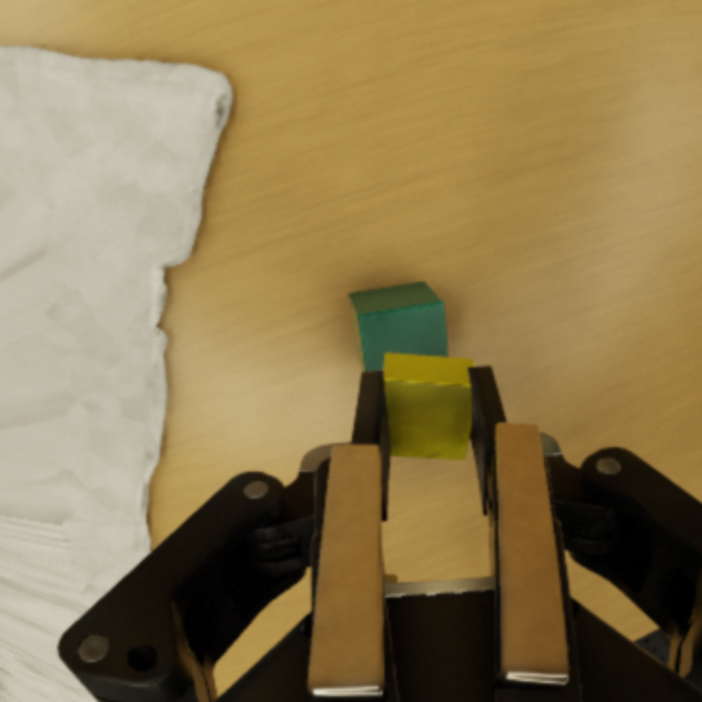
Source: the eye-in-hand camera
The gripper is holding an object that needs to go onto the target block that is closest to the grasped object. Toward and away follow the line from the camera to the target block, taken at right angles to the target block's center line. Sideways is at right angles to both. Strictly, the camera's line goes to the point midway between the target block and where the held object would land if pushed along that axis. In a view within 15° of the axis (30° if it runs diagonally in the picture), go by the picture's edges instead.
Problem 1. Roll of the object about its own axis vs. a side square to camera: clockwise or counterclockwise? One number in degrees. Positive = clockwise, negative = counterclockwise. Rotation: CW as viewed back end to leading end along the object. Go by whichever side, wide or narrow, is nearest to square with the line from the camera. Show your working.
Across its leading end, its midline runs from [381, 390] to [466, 395]
Square to the camera, that would run from [381, 396] to [467, 389]
So it's rolled about 11° clockwise
Answer: +11

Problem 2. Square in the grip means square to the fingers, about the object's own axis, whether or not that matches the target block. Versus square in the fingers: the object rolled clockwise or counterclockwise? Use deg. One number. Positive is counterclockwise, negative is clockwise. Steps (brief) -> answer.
Across its leading end, its midline runs from [381, 390] to [466, 395]
Square in the fingers, that would run from [381, 396] to [467, 389]
So it's rolled about 10° clockwise
Answer: -10

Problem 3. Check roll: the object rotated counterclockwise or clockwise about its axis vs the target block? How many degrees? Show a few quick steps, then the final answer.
Across its leading end, its midline runs from [381, 390] to [466, 395]
Matched to the target block, that would run from [381, 396] to [467, 389]
So it's rolled about 10° clockwise
Answer: 10° clockwise

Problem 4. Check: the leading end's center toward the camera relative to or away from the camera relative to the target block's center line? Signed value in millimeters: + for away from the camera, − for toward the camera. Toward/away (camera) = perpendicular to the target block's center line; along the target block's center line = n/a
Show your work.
Leading end at [424, 392], target block at [405, 346]
Gap along the axis ≈ 26.8 mm
Pushed straight on, it lands at [405, 358]
Its miss has a component of 10.8 px away from the camera
Scale that way ≈ 2.69 px/mm
Offset = 10.8 / 2.69 = 4.0 mm
Answer: +4.0

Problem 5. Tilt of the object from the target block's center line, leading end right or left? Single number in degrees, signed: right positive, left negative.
+13

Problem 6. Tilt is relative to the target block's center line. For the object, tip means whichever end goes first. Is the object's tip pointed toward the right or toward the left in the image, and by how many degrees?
Toward the right, 13°

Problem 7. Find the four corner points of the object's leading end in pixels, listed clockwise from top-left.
[384, 351], [473, 358], [460, 430], [378, 425]

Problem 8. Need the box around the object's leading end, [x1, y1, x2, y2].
[378, 351, 473, 430]

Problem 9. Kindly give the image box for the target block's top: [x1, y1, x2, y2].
[357, 300, 450, 391]

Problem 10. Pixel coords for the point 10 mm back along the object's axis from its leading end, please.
[426, 412]

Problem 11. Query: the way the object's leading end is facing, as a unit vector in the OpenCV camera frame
[-0.03, -0.47, 0.88]

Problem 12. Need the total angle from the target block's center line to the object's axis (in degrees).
13
